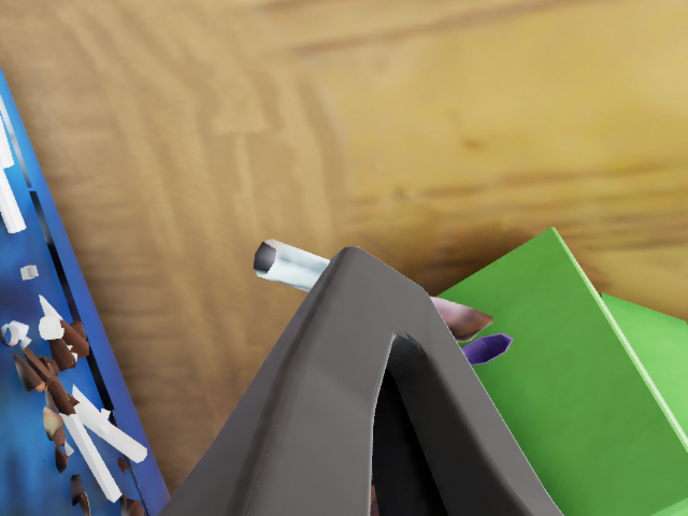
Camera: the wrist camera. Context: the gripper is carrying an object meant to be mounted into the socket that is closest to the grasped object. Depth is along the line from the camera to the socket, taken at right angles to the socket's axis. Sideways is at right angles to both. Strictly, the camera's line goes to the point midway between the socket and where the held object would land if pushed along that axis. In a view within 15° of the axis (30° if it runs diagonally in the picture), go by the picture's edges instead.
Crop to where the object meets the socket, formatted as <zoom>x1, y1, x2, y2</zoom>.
<zoom>420, 270, 560, 410</zoom>
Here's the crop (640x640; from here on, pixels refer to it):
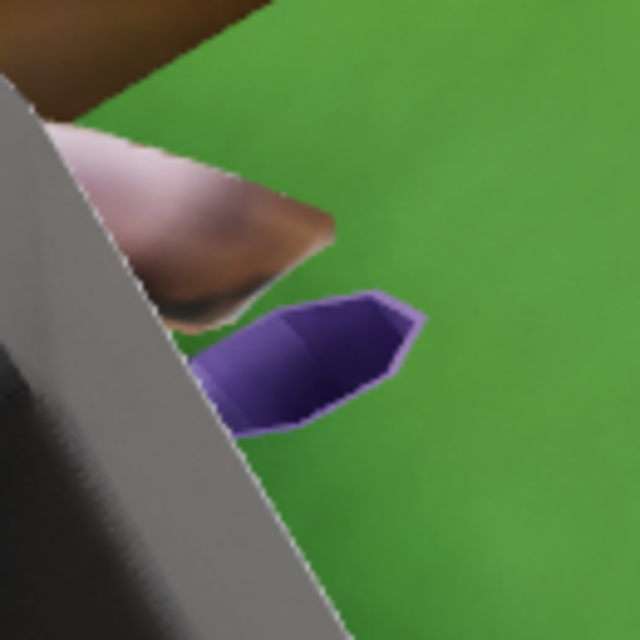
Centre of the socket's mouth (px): (288,367)
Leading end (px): (279,285)
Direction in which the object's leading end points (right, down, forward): [0.74, 0.27, 0.62]
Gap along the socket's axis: 3 mm
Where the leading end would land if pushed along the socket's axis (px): (314,325)
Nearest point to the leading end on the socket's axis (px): (253,327)
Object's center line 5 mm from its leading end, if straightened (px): (209,204)
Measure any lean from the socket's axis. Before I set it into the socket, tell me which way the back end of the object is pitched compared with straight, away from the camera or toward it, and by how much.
Toward the camera by 7°
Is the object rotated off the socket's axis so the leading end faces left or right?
Right
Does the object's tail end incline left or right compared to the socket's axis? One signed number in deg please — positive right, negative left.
-19
